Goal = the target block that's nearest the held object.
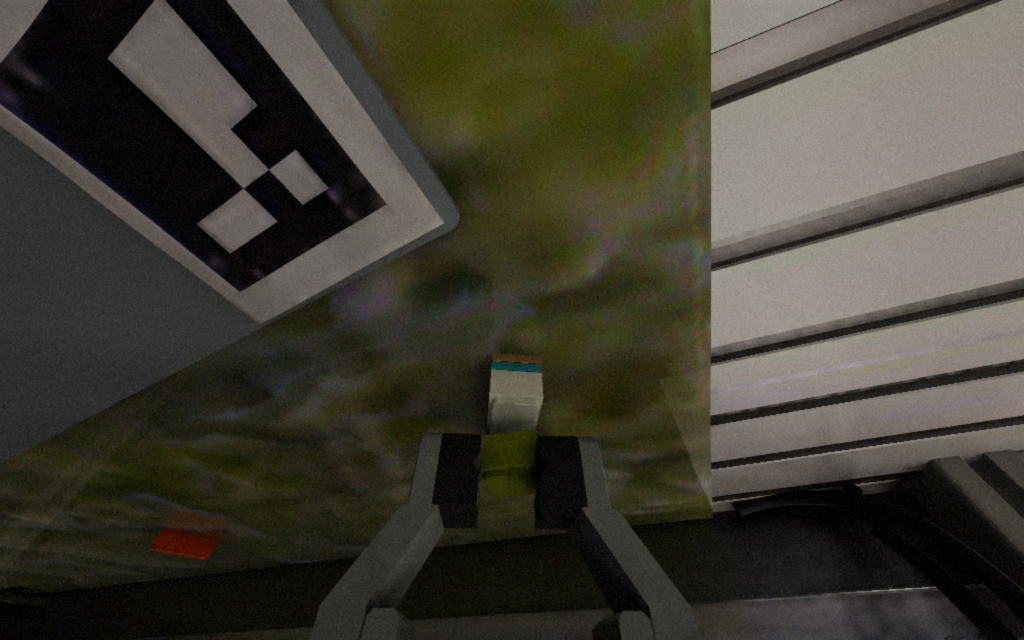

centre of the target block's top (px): x=512, y=424
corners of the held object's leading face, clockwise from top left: x=478, y=435, x=533, y=428, x=544, y=454, x=494, y=460
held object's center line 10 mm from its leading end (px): x=512, y=480
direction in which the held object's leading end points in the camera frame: [0.00, -0.69, 0.73]
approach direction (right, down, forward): [0.01, -0.66, 0.75]
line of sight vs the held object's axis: 63°

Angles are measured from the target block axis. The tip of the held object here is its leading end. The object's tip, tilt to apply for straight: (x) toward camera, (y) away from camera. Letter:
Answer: y

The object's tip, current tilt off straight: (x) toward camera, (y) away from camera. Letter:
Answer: x

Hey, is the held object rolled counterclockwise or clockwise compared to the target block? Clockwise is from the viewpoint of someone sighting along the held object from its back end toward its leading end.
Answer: counterclockwise

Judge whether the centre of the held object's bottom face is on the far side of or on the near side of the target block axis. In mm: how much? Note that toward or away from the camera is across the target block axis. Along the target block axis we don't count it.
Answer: 0 mm

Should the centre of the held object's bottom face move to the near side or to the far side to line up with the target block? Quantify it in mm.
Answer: 0 mm

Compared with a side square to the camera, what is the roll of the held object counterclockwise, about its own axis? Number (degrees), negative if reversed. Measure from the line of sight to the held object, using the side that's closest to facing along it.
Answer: +14

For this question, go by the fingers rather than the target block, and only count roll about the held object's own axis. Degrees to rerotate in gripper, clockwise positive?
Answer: +17°
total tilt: 2°
